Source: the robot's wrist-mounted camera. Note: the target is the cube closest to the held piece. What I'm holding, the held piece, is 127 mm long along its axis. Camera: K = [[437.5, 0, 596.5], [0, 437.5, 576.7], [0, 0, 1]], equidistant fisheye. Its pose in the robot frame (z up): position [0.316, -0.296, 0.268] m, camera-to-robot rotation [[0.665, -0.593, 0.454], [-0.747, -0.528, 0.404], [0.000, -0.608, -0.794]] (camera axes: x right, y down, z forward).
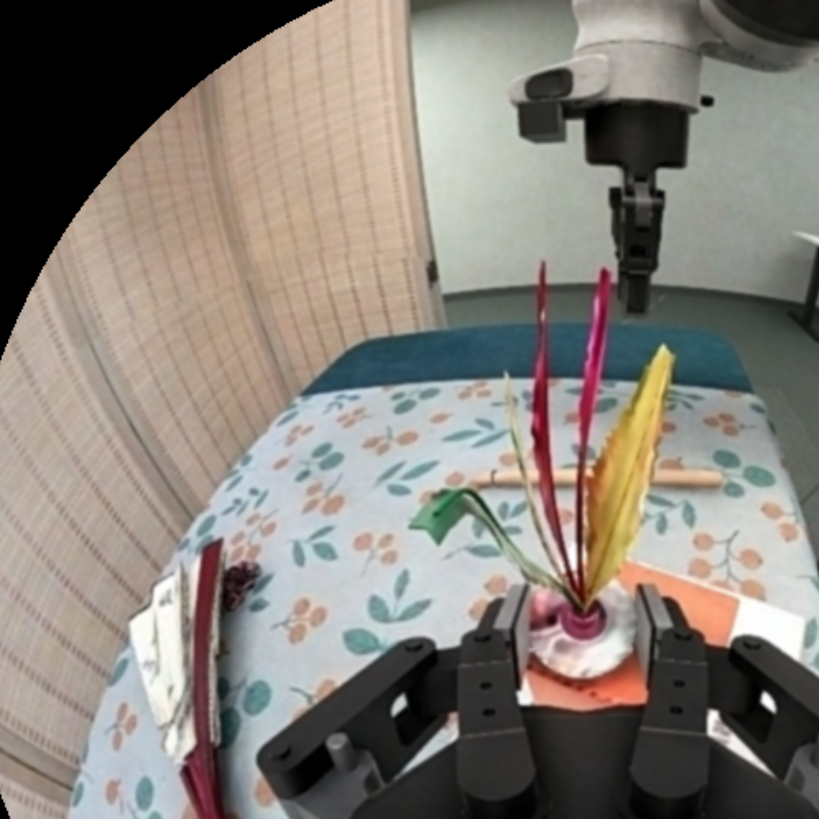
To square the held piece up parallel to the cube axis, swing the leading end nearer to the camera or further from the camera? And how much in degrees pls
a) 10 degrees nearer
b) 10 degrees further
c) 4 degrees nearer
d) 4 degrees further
a
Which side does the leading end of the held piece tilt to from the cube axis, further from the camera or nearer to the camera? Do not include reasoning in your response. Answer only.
Further
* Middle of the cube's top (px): (639, 631)
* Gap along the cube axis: 10.2 mm
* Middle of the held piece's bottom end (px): (585, 630)
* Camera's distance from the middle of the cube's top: 17.9 cm
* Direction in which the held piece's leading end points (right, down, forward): [-0.02, 0.46, 0.89]
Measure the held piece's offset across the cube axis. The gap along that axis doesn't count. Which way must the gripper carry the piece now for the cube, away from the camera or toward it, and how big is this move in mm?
Away from the camera, 7.0 mm.
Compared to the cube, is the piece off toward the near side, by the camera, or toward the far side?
Toward the near side, 7.0 mm.
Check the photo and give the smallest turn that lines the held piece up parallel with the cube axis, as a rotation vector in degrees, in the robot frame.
[-7, 7, 0]
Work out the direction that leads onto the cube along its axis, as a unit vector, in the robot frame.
[0.00, 0.00, -1.00]
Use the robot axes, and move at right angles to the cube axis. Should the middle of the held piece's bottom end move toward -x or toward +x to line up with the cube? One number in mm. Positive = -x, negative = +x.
-18.3
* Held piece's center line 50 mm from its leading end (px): (584, 566)
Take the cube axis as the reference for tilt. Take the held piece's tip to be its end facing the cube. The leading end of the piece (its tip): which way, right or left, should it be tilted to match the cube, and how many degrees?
Right, 2°
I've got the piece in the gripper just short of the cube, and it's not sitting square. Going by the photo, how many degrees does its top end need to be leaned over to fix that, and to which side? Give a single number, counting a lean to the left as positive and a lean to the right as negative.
2°
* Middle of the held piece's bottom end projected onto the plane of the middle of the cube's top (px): (586, 642)
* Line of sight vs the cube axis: 31 degrees
